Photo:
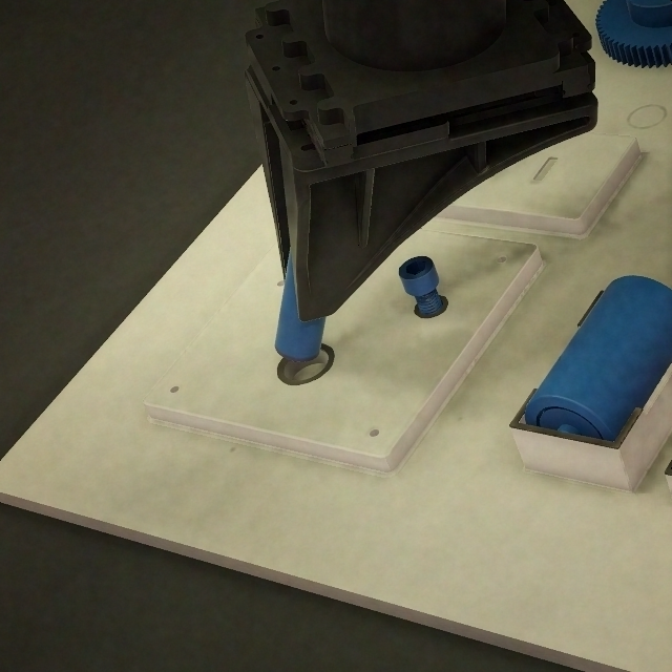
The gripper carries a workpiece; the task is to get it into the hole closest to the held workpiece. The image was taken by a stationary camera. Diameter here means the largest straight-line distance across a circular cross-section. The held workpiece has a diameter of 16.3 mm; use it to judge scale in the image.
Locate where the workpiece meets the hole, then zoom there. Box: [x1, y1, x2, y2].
[250, 290, 360, 400]
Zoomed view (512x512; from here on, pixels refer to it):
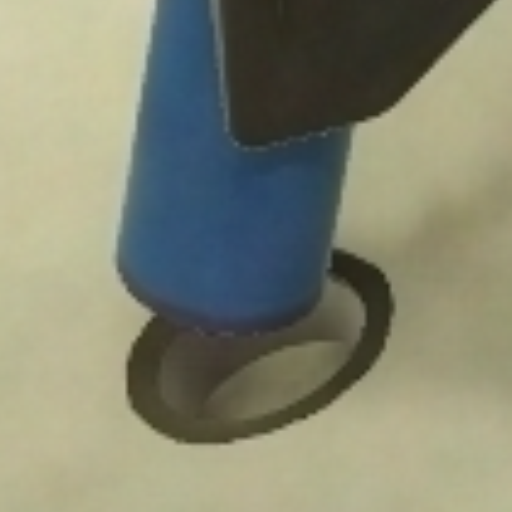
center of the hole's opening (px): (259, 344)
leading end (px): (219, 273)
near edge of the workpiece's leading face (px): (244, 340)
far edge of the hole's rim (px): (231, 282)
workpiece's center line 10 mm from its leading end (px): (237, 170)
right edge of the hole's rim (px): (361, 297)
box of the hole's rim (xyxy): [154, 268, 364, 421]
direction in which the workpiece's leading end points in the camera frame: [-0.15, 0.78, 0.61]
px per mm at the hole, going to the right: 13.0
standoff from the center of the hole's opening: 7.6 mm
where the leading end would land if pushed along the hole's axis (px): (252, 345)
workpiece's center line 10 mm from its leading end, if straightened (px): (175, 176)
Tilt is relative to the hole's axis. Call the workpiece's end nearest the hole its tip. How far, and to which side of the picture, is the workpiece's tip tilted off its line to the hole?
26.4° to the left
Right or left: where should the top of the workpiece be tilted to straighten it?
left
